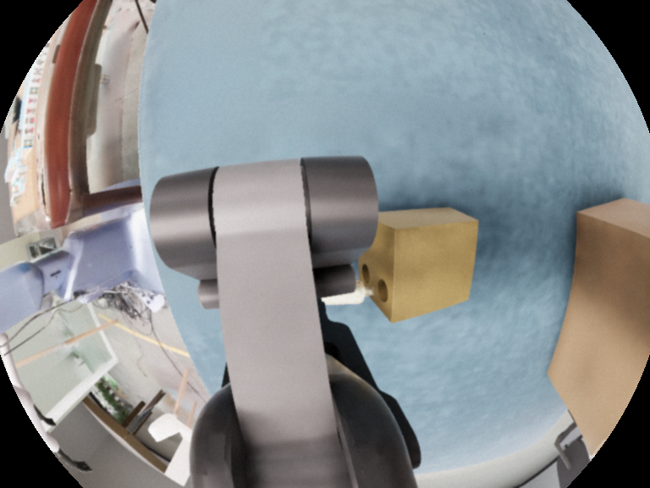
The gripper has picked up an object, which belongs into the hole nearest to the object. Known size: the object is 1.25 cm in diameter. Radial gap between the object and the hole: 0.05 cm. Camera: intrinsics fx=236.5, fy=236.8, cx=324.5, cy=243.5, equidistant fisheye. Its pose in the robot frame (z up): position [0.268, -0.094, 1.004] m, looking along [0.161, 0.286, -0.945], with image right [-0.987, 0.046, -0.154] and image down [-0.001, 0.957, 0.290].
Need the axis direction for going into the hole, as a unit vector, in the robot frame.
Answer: [-0.93, -0.02, -0.36]
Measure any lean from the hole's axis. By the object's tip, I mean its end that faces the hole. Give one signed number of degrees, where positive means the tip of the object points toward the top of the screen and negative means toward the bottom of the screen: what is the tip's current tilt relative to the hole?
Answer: -8
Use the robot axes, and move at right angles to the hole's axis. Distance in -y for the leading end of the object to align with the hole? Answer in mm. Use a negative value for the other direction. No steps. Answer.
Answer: -2
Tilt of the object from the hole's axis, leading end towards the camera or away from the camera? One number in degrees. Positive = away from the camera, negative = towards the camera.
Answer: -13
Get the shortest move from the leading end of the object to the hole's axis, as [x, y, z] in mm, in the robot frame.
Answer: [0.6, 1.9, -1.8]
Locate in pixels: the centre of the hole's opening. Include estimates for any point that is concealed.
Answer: (382, 290)
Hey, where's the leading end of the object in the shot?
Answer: (373, 291)
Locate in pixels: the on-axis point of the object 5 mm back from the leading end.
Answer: (364, 291)
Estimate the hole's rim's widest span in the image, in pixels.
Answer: 24 px
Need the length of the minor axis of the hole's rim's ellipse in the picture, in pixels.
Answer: 9 px
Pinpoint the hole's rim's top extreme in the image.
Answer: (380, 279)
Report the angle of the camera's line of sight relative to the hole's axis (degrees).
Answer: 67 deg
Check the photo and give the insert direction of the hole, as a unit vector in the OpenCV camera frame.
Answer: [0.98, -0.12, 0.18]
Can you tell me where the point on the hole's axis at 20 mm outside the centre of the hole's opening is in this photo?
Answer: (348, 297)
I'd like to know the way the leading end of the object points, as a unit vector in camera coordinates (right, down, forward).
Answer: [1.00, -0.04, -0.07]
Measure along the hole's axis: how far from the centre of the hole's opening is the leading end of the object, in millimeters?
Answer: 7 mm
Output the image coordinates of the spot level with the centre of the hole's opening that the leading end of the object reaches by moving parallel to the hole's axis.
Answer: (384, 289)
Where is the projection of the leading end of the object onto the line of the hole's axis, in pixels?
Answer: (371, 292)
